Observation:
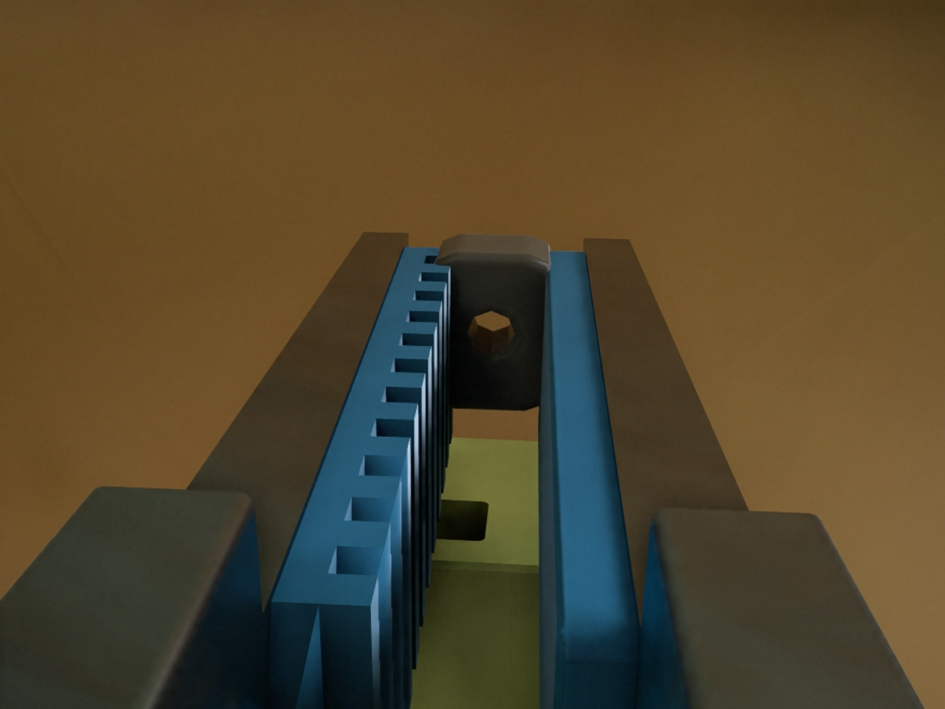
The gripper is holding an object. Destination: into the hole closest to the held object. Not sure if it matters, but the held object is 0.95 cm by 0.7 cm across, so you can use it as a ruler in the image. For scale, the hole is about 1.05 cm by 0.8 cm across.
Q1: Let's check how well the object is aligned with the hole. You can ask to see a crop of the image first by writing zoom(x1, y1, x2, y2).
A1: zoom(280, 220, 760, 700)
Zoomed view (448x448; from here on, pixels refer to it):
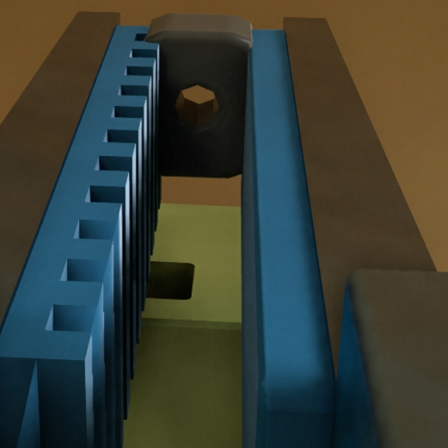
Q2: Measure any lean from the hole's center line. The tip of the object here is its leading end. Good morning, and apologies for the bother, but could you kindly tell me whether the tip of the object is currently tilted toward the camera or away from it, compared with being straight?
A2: Away
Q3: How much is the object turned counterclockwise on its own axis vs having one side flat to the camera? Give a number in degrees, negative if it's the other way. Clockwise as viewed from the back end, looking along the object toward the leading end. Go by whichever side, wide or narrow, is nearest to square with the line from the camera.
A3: -2
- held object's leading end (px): x=196, y=163
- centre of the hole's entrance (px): x=134, y=278
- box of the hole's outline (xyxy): [68, 257, 195, 300]
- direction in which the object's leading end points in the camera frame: [-0.02, 0.94, 0.35]
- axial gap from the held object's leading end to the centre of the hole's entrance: 10.7 mm
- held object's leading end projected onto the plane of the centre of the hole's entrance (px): x=192, y=278
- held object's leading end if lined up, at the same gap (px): x=136, y=162
